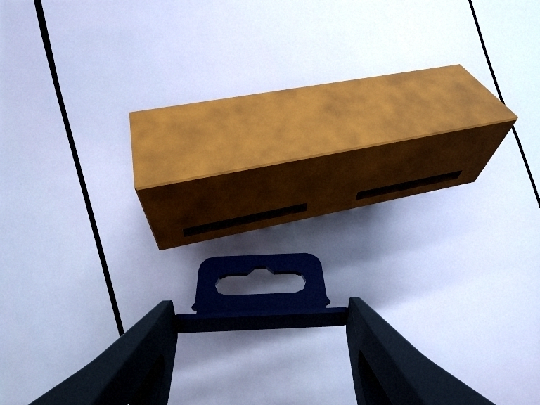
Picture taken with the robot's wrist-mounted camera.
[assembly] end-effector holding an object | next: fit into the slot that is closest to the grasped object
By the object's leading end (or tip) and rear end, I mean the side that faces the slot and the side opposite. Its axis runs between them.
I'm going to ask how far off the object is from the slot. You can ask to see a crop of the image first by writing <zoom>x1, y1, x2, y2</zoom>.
<zoom>140, 140, 350, 350</zoom>
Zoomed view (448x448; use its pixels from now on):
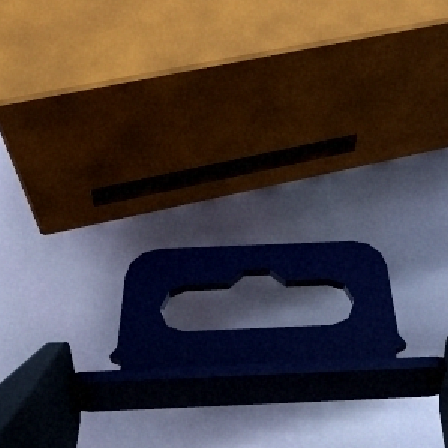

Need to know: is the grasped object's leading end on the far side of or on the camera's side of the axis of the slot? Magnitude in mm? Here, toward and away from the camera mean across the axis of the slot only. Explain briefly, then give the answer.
Leading end at (255, 248), slot at (228, 169)
Gap along the axis ≈ 10.9 mm
Pushed straight in, it lands at (239, 193)
Its miss has a component of 26.3 px away from the camera
Scale that way ≈ 3.4 px/mm
Offset = 26.3 / 3.4 = 7.7 mm
Answer: Far side, 7.7 mm

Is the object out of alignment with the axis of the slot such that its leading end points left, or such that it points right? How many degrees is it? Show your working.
Leading end at (255, 248)
20 mm back along its center line: (258, 362)
If it were straight, that would be at (290, 363)
The difference has a component of 30.1 px left
At about 6.91 px/mm, that's 30.1 / 6.91 = 4.4 mm
Its rear end leans asin(4.4 / 20) = 13° that way, so its leading end points right
Answer: Right, 13 degrees

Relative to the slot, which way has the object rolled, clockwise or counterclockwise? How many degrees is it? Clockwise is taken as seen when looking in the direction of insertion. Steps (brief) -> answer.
Across its leading end, its midline runs from (139, 252) to (371, 243)
Matched to the slot, that would run from (138, 251) to (371, 244)
So it's rolled about 1° counterclockwise
Answer: Counterclockwise, 1 degree

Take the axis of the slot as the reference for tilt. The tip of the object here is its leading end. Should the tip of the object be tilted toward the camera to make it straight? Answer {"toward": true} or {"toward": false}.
{"toward": true}

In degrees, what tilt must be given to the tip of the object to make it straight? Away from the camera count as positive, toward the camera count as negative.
-7°
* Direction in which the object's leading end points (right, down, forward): [-0.04, -0.72, 0.69]
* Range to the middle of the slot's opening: 12.7 cm
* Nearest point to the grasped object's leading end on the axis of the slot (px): (245, 225)
